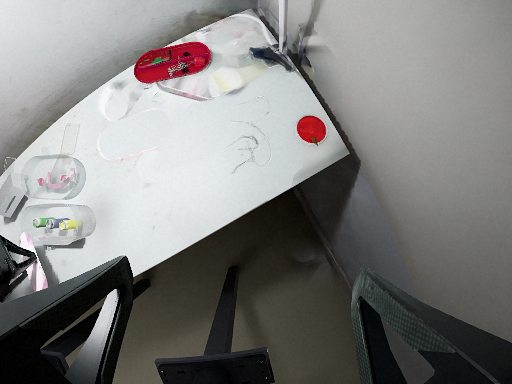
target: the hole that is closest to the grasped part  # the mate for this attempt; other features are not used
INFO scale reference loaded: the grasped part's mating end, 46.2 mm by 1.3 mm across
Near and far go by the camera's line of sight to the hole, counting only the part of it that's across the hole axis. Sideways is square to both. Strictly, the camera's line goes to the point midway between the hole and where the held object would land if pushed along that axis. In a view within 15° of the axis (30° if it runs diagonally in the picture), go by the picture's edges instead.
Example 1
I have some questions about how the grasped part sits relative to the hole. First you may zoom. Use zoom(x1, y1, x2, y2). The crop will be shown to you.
zoom(0, 140, 160, 300)
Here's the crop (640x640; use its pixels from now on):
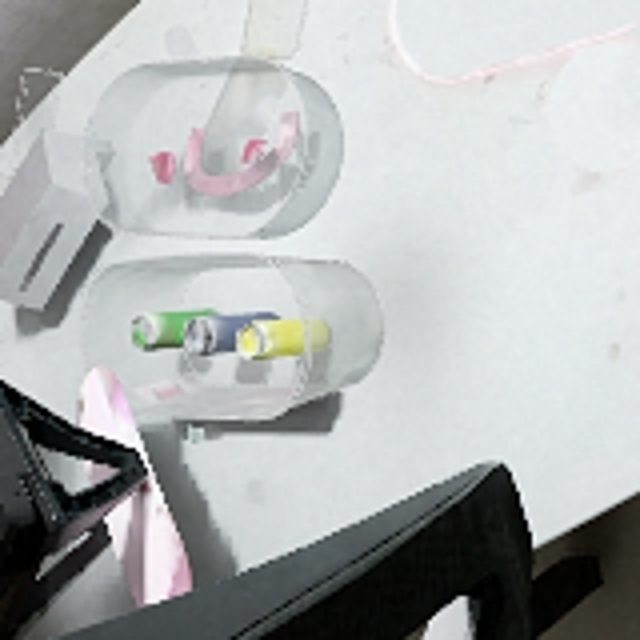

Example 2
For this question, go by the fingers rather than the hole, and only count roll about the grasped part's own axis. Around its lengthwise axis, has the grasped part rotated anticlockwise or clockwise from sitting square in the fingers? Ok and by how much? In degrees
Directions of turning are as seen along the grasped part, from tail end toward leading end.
clockwise, 2°

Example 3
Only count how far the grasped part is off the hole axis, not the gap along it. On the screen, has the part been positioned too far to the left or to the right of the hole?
It has been positioned too far to the right.

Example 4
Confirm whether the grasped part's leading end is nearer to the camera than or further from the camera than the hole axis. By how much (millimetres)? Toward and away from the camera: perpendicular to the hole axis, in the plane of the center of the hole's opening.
Can't tell exactly from this view: probably between 17.0 mm nearer and 4.0 mm nearer. A closer look or another angle would help.

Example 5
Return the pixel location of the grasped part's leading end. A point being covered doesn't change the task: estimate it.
(86, 378)

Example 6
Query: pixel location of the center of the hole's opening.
(40, 257)

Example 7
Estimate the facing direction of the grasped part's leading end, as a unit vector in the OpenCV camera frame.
[-0.69, -0.67, 0.28]

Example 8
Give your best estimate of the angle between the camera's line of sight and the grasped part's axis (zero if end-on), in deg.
52°

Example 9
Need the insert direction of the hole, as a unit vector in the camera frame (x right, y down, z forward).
[-0.68, -0.68, 0.26]

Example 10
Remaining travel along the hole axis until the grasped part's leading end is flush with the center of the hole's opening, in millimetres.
Unclear at this size: about 58 to 119 mm. A closer look would settle it.

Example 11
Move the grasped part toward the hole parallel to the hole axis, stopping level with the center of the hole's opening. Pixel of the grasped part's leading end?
(48, 236)
